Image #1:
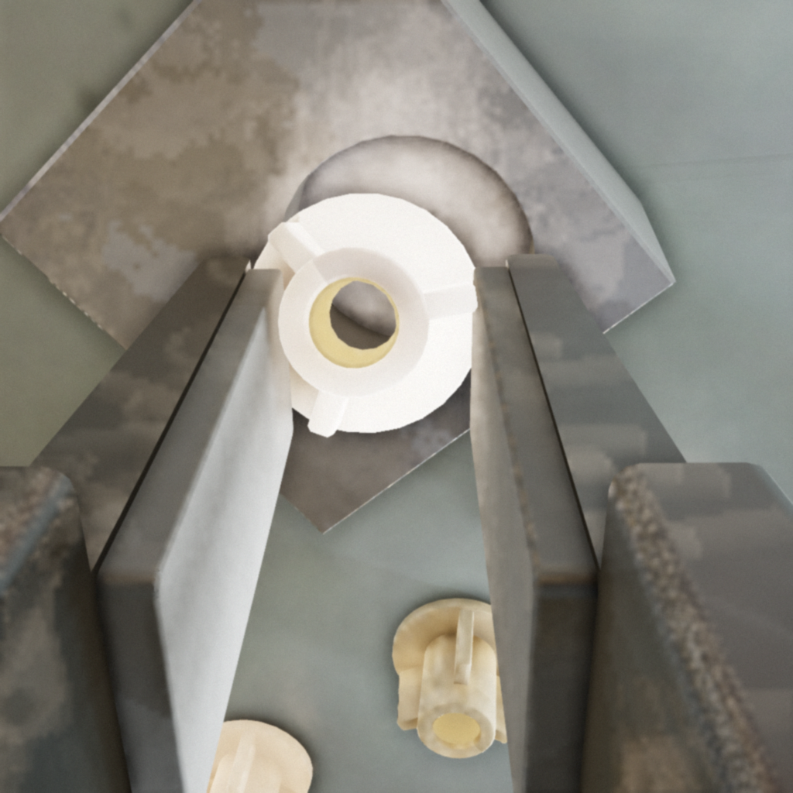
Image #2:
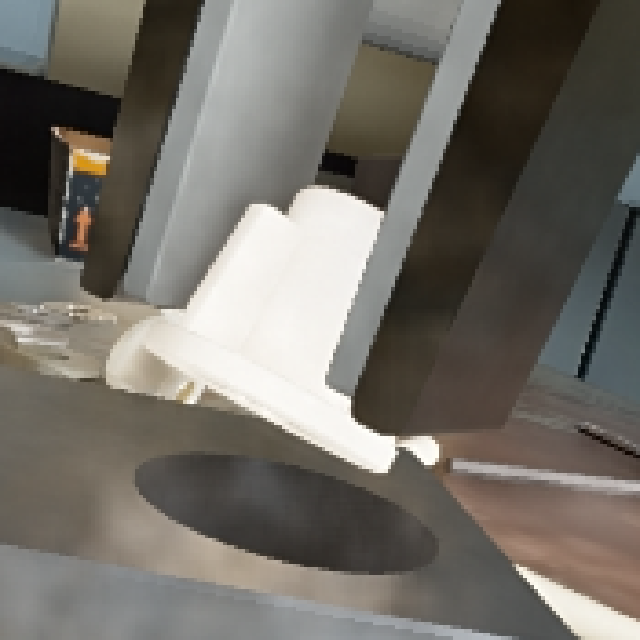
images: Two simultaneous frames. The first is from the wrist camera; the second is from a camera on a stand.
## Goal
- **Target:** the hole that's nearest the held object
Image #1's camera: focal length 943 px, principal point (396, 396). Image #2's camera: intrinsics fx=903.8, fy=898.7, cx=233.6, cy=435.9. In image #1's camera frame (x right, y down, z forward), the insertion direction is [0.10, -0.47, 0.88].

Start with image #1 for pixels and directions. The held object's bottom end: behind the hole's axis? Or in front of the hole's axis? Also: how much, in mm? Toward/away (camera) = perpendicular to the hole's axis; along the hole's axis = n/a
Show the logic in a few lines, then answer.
Image #1: leading end at (365, 314), hole at (404, 264)
Image #2: leading end at (261, 410), hole at (286, 505)
Let g be the gap along the axis, d the offset away from image #1's camera, and s the offset to the right in image #1
s ≈ -2.5 mm
In image #1 it looks 5.9 mm out along the axis: 0.35 g + 0.94 d + 0.03 s = 5.9
In image #2 it looks 7.5 mm out along the axis: 0.95 g - 0.21 d - 0.22 s = 7.5
Solving: g = 8.1 mm, d = 3.4 mm
Answer: Behind, 3.4 mm

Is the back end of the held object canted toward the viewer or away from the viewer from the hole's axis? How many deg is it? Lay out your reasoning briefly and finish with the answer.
Leading end at (365, 314)
10 mm back along its center line: (359, 318)
If it were straight, that would be at (351, 356)
The difference has a component of 35.0 px toward the viewer
At about 9.8 px/mm, that's 35.0 / 9.8 = 3.6 mm
Its back end leans asin(3.6 / 10) = 21° that way, so its leading end points away from the viewer
Answer: Toward, 21 deg
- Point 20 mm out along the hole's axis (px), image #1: (384, 341)
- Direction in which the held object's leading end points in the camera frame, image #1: [0.02, -0.13, 0.99]
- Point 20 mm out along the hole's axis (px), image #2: (342, 286)
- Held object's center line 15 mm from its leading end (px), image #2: (343, 260)
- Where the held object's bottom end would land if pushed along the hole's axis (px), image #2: (241, 495)
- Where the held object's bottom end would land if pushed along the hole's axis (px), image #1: (374, 285)
